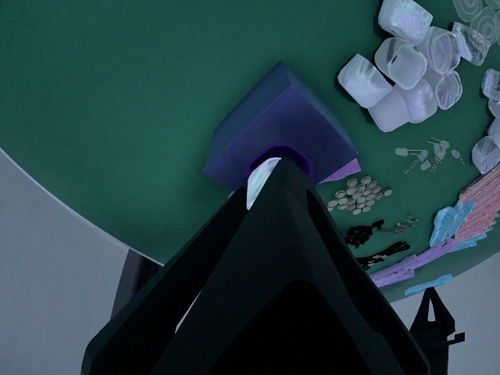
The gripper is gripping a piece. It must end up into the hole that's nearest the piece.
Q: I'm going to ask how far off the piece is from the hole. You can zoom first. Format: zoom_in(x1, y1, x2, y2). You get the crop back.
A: zoom_in(220, 90, 350, 220)
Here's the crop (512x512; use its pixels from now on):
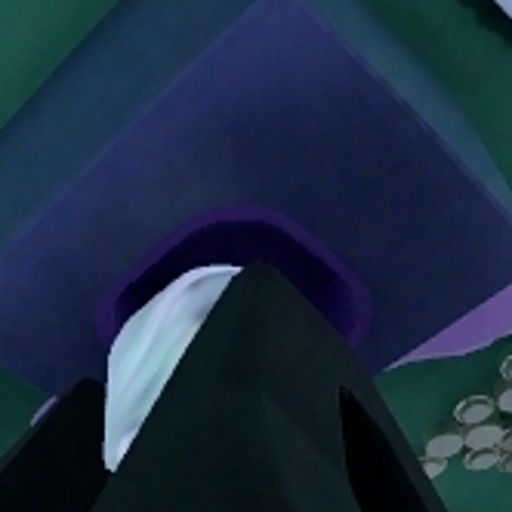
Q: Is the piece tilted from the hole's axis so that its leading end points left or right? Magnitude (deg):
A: 0°
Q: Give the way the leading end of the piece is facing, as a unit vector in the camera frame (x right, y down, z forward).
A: [0.01, -0.73, 0.68]
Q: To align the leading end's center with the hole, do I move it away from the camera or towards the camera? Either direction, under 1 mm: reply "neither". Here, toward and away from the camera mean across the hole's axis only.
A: neither
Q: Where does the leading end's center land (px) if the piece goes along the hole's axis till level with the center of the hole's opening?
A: [214, 322]
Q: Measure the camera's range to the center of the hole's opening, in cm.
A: 9.0 cm
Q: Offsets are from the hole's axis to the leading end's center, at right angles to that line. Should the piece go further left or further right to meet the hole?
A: right
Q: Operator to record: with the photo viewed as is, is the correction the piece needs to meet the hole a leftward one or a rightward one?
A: Rightward
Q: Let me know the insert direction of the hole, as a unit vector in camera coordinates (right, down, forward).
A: [0.02, -0.73, 0.68]
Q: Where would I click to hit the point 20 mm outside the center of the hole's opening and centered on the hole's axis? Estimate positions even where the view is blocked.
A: [251, 471]
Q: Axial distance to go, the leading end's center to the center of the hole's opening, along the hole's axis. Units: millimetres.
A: 1 mm
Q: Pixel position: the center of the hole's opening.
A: [235, 319]
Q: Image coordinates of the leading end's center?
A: [215, 330]
